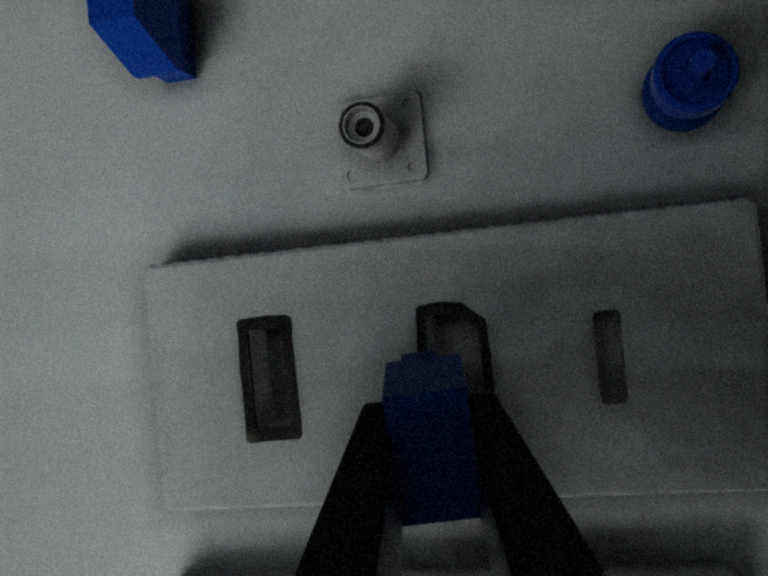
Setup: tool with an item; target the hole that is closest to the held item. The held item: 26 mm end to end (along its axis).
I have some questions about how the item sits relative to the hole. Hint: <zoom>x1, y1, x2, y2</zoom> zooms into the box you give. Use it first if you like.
<zoom>250, 240, 550, 540</zoom>
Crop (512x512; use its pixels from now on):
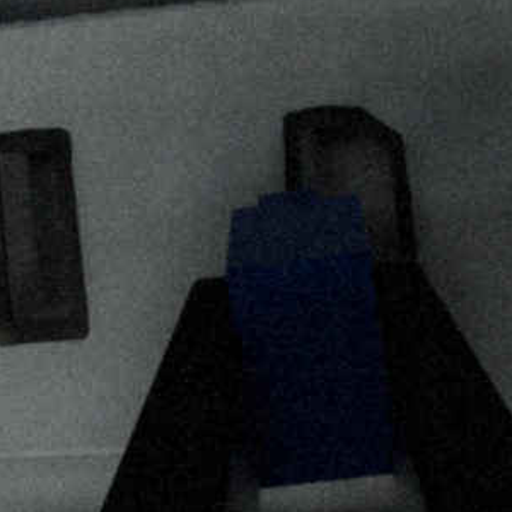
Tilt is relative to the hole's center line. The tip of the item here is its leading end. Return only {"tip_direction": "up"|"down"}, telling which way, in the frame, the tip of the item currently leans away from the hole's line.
{"tip_direction": "up"}
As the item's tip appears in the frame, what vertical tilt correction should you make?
Tip tilted down
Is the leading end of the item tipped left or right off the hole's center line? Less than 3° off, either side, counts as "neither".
left
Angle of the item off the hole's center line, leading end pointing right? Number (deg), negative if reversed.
-10
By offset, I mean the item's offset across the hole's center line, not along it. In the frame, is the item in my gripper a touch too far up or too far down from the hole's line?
down
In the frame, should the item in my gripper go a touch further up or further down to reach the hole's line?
up
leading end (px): [307, 263]
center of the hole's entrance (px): [347, 209]
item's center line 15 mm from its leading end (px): [310, 321]
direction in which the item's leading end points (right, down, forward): [0.04, -0.23, 0.97]
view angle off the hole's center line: 10°
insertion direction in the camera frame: [0.22, 0.00, 0.97]
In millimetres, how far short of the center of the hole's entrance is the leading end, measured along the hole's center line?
Can't tell exactly when looking along the axis: roughly 0 to 10 mm. A look from the side would help.
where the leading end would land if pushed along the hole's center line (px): [313, 258]
